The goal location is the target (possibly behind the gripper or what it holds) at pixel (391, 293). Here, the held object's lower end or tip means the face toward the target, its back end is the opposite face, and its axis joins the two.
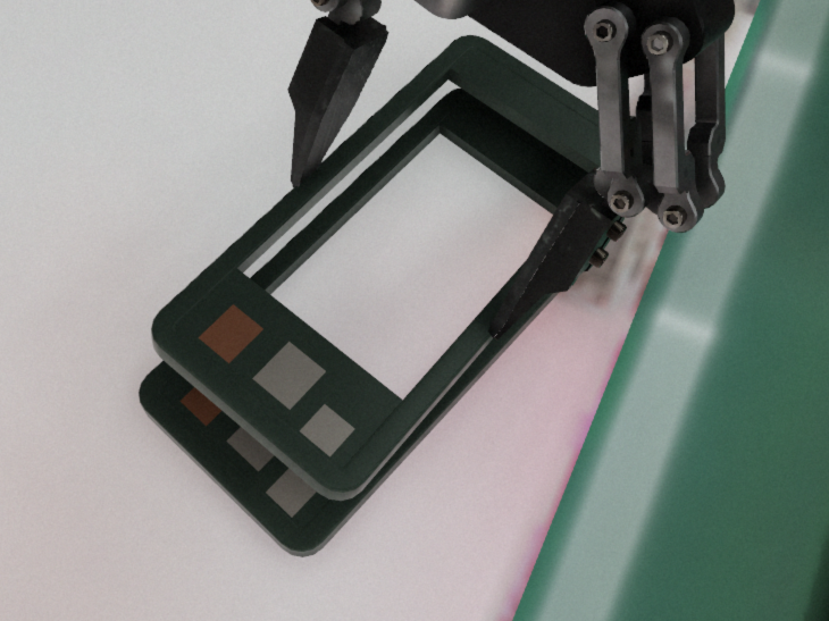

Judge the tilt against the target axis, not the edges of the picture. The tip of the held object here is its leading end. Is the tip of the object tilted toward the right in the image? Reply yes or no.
no
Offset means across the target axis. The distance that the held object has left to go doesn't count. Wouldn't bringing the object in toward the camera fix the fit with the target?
Yes
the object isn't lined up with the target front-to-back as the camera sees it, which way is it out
back, away from the camera
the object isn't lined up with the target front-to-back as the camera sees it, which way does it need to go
forward, toward the camera
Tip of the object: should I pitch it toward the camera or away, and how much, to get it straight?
Away, 5°
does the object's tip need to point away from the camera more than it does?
yes
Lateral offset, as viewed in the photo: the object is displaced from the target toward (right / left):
Right
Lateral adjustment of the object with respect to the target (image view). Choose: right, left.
Left
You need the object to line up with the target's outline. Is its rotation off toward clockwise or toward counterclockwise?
It's off toward counterclockwise.
